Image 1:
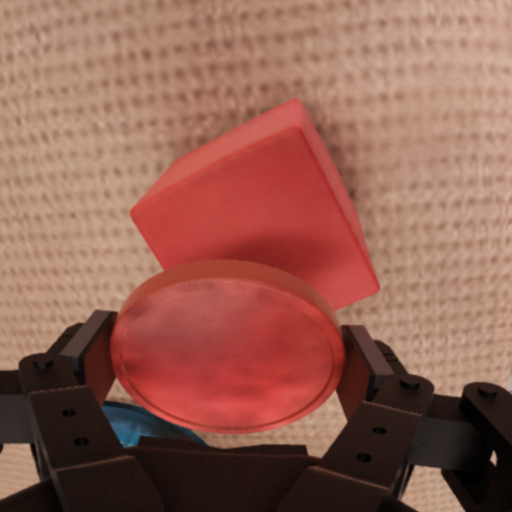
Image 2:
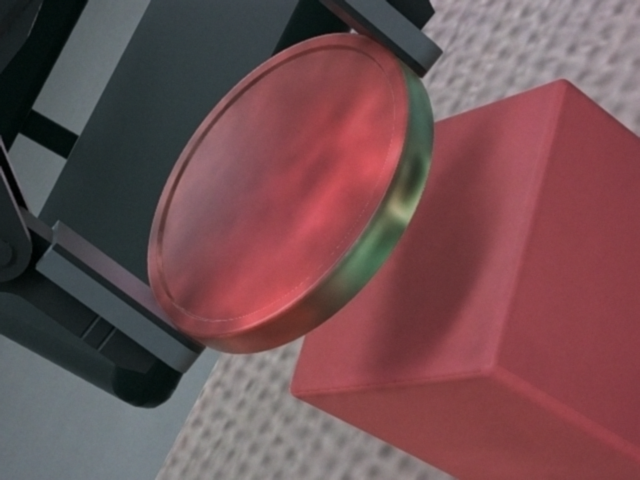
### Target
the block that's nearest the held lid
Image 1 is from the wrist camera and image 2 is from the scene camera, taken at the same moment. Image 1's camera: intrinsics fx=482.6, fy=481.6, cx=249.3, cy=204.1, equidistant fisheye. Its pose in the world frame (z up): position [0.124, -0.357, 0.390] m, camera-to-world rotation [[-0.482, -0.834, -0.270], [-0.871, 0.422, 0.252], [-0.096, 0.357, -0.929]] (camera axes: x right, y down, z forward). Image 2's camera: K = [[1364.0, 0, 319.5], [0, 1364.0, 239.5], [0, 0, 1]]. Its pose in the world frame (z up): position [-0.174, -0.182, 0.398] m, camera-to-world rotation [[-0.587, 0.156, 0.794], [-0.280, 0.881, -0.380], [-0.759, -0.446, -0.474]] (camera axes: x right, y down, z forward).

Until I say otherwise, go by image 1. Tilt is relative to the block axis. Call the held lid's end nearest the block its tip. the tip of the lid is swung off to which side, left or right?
left
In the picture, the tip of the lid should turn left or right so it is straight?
right
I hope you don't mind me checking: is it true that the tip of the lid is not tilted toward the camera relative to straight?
No
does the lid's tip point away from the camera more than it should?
no
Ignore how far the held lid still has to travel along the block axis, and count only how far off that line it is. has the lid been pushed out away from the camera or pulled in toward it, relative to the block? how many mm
pushed out away from the camera, 15.0 mm
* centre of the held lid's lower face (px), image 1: (227, 350)
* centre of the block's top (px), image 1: (254, 253)
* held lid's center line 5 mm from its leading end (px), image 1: (226, 362)
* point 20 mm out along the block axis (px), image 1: (249, 281)
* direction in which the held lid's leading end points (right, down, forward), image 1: [0.01, -0.49, 0.87]
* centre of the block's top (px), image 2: (416, 242)
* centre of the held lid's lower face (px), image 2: (296, 198)
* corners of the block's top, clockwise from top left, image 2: (360, 143), (565, 72), (489, 372), (281, 396)
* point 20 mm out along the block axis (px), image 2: (350, 202)
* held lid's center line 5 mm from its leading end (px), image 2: (280, 186)
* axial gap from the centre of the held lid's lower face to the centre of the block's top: 39.1 mm
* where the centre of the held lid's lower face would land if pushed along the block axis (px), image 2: (433, 280)
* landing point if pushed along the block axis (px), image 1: (241, 286)
